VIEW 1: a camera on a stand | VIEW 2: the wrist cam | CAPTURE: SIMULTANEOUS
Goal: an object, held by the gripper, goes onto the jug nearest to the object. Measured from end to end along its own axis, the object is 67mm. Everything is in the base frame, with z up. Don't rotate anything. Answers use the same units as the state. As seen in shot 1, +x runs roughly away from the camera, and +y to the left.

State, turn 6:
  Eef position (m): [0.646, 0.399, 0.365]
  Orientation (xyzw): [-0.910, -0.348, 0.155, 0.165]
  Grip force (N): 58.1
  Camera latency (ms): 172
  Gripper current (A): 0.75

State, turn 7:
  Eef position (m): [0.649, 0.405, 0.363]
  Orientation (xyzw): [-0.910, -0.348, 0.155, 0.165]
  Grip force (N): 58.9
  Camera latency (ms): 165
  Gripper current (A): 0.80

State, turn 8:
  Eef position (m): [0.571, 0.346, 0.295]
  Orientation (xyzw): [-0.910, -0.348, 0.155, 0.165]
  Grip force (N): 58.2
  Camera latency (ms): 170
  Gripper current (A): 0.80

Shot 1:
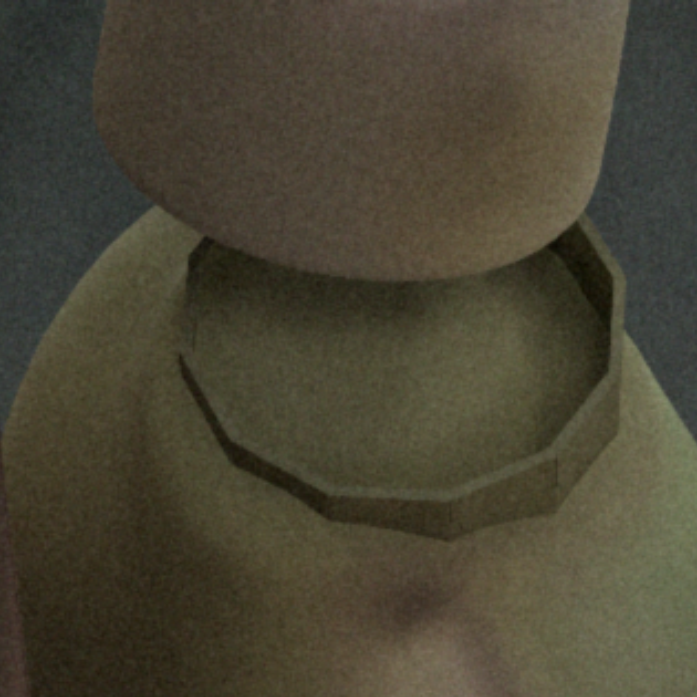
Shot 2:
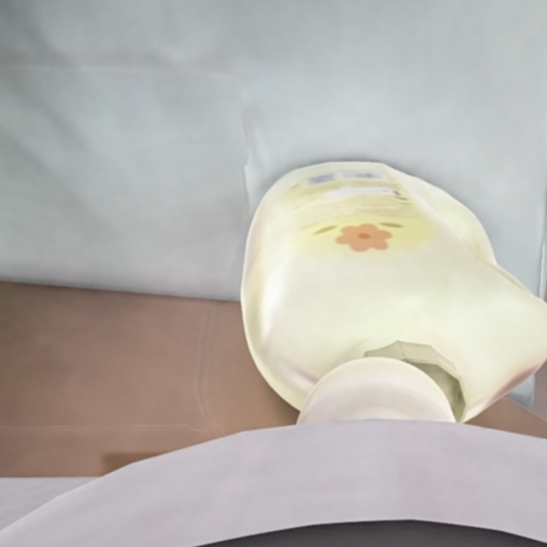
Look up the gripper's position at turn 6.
[0.646, 0.399, 0.365]
